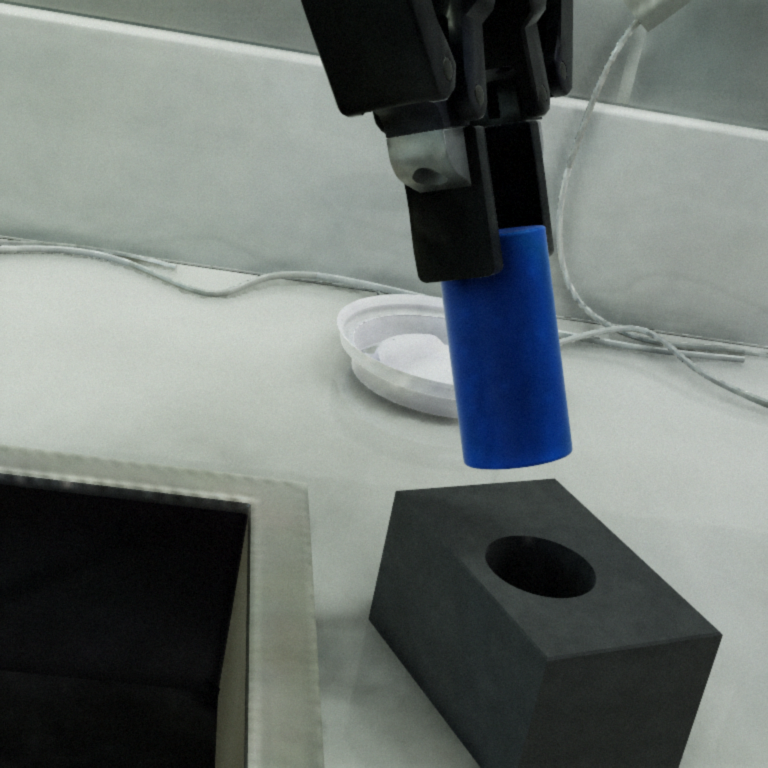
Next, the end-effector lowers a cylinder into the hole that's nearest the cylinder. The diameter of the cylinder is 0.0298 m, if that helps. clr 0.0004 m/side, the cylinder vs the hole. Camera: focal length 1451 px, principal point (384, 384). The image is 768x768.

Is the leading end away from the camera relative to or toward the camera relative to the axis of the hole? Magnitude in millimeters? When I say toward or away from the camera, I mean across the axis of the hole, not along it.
Away, 12 mm
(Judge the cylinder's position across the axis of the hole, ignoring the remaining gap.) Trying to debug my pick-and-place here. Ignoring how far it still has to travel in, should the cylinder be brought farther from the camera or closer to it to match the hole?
Closer
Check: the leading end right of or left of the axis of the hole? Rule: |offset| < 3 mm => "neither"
Left
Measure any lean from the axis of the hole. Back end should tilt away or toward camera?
toward
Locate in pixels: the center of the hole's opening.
(540, 565)
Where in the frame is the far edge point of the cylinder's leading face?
(526, 445)
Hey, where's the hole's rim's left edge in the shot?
(485, 550)
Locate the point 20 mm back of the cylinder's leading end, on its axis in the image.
(509, 384)
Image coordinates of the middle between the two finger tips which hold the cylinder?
(489, 270)
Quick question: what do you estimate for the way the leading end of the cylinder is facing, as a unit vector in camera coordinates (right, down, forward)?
[0.13, 0.98, 0.14]
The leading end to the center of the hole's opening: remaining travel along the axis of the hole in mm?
24 mm
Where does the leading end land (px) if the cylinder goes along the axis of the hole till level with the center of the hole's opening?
(499, 532)
